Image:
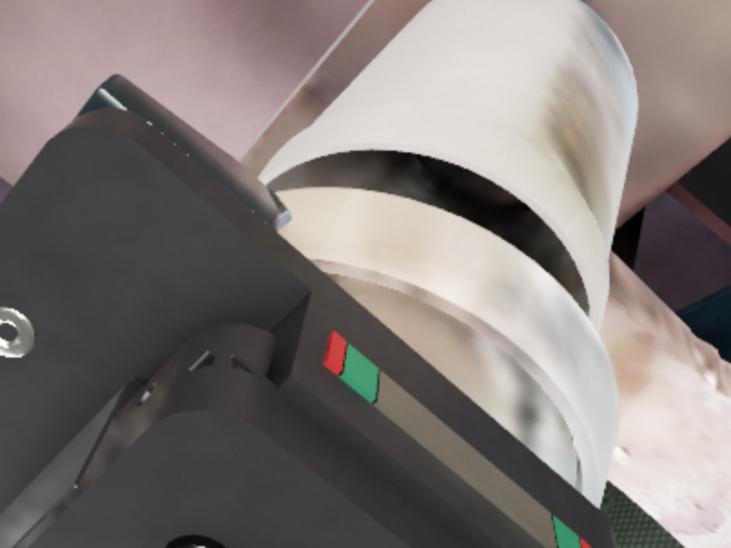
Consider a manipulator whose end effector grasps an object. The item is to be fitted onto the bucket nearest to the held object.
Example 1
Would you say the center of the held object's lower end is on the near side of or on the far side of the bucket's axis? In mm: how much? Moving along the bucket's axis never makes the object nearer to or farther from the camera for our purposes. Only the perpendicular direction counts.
near side, 9.1 mm

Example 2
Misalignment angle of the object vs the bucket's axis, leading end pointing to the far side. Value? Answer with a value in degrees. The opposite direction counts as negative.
-1

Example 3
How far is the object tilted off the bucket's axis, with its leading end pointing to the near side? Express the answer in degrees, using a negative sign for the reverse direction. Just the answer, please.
1

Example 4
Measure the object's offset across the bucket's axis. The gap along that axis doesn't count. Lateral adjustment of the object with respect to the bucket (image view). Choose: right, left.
Left

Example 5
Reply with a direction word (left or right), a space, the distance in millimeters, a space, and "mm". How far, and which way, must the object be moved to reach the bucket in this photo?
left 0.9 mm
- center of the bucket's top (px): (394, 309)
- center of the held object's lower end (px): (368, 379)
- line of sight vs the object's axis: 51 deg
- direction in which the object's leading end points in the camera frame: [0.34, -0.69, 0.64]

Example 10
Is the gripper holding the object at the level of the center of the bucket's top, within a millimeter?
no
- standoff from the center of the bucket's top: 30.7 mm
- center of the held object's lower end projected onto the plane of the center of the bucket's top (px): (409, 286)
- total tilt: 1 deg
